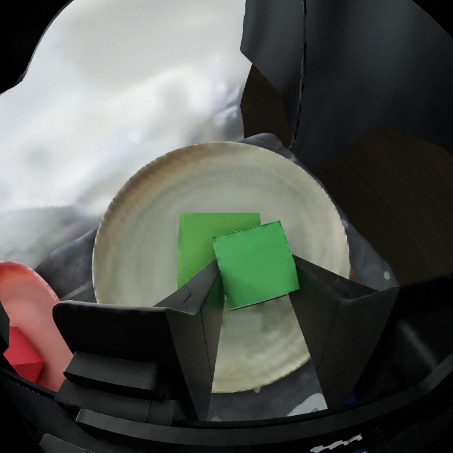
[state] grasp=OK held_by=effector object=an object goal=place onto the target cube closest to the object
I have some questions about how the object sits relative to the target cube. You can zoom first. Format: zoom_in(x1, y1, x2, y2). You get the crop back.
zoom_in(100, 190, 350, 440)
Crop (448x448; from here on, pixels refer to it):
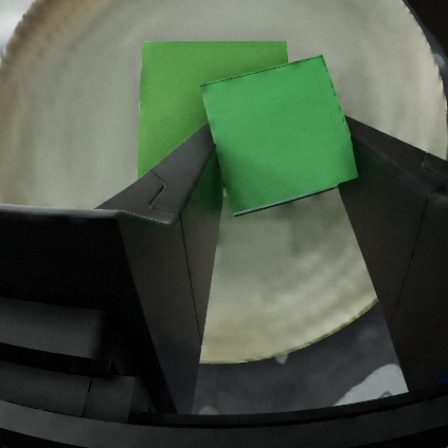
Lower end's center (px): (271, 154)
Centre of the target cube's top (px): (215, 110)
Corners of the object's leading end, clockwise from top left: (209, 118), (305, 94), (335, 188), (234, 217)
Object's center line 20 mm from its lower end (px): (277, 139)
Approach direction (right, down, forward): [-0.01, 0.37, 0.93]
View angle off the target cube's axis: 15.6 degrees
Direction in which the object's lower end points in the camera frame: [0.03, 0.38, 0.92]
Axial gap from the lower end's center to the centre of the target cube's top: 5.4 mm
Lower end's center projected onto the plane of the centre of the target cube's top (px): (269, 156)
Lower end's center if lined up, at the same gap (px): (214, 105)
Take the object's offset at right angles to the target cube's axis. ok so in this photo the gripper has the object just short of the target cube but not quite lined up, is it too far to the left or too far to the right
too far to the right
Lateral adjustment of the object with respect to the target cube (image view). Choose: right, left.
Left
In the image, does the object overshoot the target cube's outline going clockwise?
No.
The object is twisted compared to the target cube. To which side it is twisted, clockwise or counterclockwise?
Counterclockwise
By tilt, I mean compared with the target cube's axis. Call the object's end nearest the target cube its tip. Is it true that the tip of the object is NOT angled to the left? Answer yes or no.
yes
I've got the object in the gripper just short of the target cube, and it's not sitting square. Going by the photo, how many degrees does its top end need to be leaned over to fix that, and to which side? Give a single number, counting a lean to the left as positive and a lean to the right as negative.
-2.8°
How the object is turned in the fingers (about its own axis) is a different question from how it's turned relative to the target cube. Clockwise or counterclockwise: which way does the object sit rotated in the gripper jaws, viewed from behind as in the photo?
Counterclockwise
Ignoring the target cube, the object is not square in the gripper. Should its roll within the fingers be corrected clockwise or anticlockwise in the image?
Clockwise
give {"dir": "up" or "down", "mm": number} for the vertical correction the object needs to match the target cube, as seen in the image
{"dir": "up", "mm": 15.0}
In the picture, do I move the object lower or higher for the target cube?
Move it higher in the picture.
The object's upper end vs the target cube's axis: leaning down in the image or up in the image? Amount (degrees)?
0.8 degrees up
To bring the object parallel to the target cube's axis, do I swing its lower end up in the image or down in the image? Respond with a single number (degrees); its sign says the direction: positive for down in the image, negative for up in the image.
-0.8
